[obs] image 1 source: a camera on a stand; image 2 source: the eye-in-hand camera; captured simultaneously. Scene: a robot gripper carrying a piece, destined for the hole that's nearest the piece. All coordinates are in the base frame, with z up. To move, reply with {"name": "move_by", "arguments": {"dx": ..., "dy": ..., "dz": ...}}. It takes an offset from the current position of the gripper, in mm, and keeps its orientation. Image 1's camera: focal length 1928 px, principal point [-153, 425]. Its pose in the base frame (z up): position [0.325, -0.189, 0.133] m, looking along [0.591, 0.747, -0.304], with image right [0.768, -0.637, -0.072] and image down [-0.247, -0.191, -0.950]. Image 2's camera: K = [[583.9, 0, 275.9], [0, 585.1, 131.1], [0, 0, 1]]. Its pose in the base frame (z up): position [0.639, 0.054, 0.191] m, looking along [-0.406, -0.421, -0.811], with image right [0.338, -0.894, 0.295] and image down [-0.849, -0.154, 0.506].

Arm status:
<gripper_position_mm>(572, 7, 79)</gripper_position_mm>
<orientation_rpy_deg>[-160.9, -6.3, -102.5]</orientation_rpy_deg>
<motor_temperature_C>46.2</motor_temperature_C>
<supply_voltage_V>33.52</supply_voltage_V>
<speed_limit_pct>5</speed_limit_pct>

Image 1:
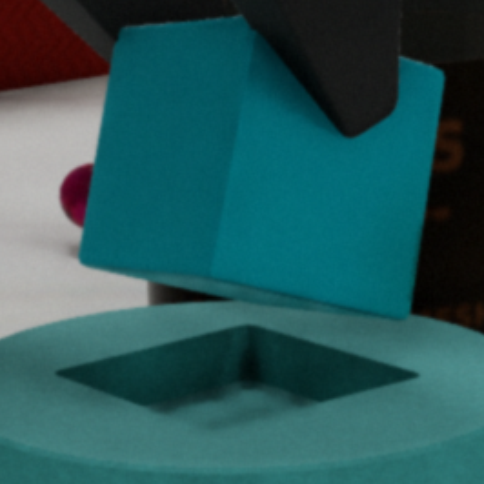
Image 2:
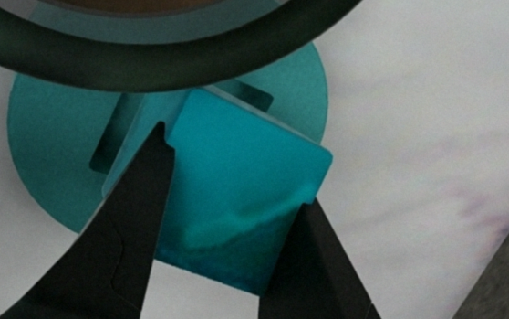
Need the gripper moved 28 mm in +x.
{"name": "move_by", "arguments": {"dx": 28, "dy": 0, "dz": 0}}

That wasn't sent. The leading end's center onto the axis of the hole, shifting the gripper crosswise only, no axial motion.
{"name": "move_by", "arguments": {"dx": -1, "dy": 1, "dz": 0}}

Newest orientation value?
[-160.9, -6.3, -102.5]
